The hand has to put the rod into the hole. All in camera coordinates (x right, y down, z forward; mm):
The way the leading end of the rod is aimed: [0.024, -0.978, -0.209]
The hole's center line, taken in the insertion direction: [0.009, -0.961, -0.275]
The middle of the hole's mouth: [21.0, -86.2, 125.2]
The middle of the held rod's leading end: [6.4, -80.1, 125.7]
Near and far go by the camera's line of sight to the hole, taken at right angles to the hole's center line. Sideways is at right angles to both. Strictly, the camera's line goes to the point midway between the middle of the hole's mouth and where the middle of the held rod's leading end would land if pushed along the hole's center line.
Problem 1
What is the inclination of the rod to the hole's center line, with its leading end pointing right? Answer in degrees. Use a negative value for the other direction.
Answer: 0
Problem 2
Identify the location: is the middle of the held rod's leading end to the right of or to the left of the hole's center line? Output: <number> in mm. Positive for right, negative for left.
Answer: -14
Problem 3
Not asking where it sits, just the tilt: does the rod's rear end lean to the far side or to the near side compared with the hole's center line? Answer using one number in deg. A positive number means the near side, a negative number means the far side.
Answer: 4
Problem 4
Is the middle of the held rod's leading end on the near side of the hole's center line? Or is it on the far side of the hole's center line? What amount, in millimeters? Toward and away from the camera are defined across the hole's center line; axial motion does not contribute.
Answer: 3 mm to the near side
